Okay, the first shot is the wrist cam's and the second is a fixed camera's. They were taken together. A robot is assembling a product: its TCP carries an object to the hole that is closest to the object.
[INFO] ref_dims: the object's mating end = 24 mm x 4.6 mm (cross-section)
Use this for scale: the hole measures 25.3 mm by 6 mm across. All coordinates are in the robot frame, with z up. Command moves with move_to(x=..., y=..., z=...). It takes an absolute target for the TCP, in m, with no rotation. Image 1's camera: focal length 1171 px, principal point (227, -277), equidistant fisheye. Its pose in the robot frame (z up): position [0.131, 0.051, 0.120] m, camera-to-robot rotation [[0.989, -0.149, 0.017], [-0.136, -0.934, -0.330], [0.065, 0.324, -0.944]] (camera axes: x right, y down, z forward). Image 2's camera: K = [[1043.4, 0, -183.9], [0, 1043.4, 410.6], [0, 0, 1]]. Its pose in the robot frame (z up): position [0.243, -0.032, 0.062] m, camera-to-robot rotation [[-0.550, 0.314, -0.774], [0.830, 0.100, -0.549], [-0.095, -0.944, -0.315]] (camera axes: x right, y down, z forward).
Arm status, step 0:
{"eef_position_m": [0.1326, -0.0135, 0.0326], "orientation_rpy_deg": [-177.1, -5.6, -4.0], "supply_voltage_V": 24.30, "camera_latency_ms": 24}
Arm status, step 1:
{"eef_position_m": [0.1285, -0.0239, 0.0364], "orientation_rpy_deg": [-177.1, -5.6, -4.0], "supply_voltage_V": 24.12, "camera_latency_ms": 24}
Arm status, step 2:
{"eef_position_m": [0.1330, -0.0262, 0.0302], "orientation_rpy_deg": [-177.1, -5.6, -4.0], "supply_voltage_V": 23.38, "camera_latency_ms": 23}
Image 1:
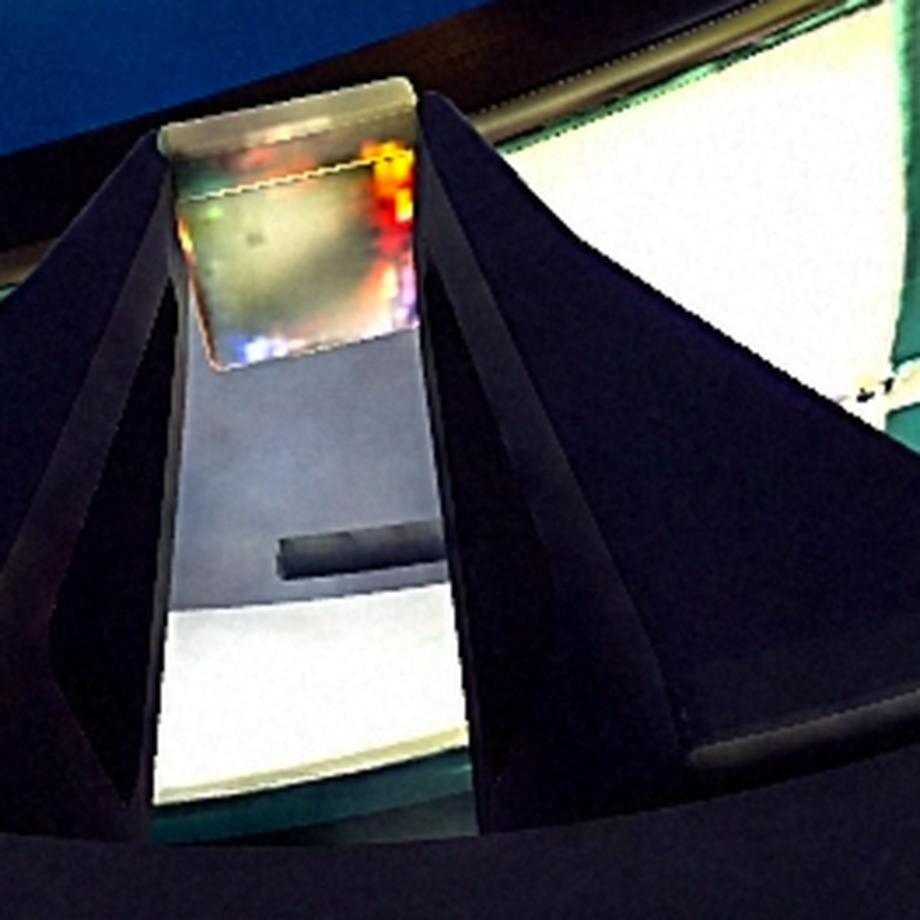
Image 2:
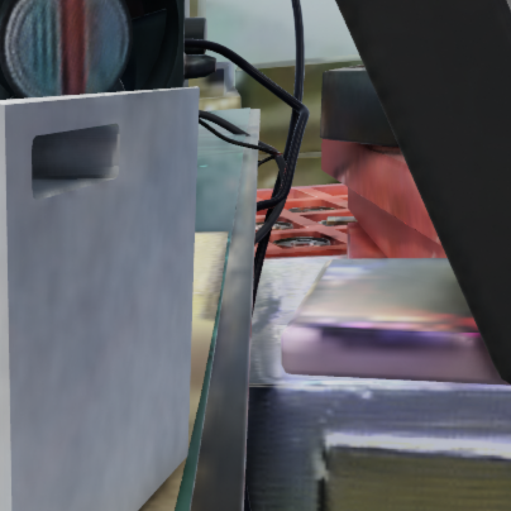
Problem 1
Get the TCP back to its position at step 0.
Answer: move_to(x=0.1326, y=-0.0135, z=0.0326)
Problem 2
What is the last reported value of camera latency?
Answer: 23 ms
